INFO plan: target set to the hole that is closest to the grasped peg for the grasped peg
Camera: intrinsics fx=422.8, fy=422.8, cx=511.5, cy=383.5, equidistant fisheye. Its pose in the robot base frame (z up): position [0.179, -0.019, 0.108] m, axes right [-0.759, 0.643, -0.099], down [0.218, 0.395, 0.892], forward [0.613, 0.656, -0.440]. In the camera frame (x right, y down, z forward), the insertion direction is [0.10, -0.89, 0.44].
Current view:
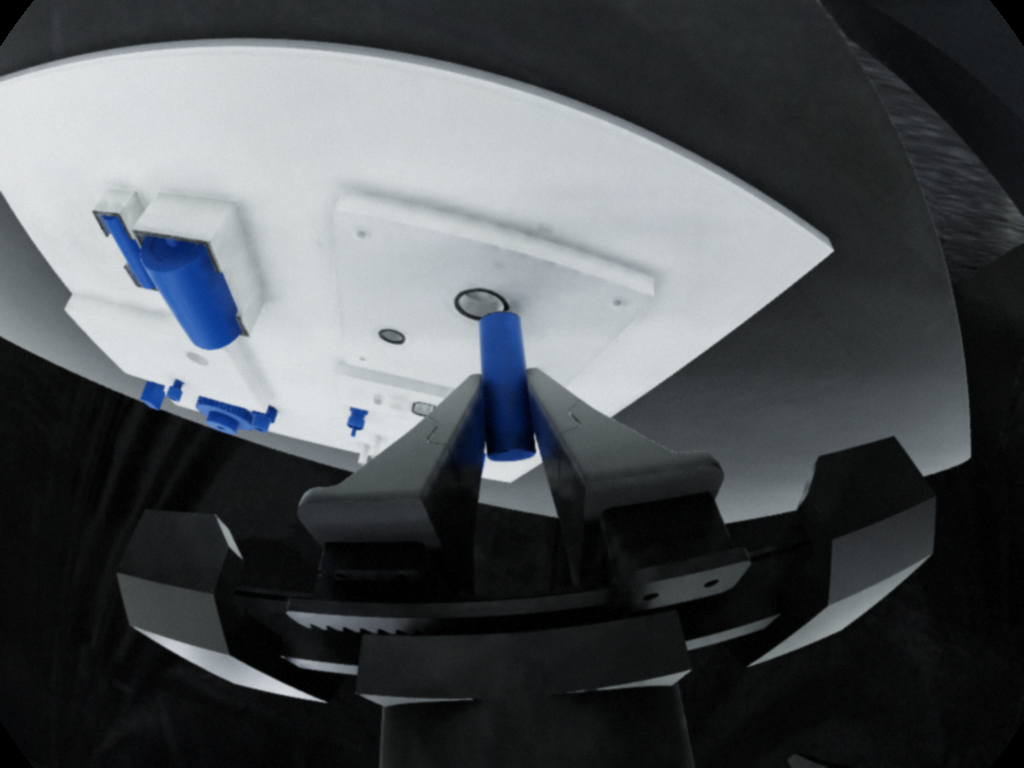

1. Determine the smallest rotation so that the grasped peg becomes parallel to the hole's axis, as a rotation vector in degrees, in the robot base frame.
[10, 6, 0]

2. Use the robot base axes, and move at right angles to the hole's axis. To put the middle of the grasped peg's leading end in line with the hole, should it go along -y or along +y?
-y

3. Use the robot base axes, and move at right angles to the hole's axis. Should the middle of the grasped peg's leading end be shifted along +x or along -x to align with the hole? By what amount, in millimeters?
+x, 6.3 mm

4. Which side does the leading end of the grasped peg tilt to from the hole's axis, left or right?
left

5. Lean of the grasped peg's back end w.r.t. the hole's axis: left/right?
right

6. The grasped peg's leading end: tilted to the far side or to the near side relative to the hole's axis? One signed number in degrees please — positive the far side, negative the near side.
-2

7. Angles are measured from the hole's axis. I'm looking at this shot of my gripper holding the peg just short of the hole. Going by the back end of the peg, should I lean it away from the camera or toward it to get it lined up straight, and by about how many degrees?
Toward the camera, 2°

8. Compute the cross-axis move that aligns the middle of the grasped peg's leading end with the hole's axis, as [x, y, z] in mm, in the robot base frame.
[6.3, -4.5, 0.0]
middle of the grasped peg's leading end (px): (499,321)
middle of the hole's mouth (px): (481,305)
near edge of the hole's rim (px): (482,291)
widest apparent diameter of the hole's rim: 45 px
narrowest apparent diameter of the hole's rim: 27 px
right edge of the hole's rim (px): (503,309)
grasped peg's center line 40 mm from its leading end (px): (509,429)
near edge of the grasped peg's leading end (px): (502,310)
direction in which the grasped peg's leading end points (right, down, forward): [-0.09, -0.92, 0.38]
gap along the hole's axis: 7.0 mm
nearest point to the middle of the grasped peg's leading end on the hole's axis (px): (478,321)
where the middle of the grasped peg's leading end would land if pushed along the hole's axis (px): (501,306)
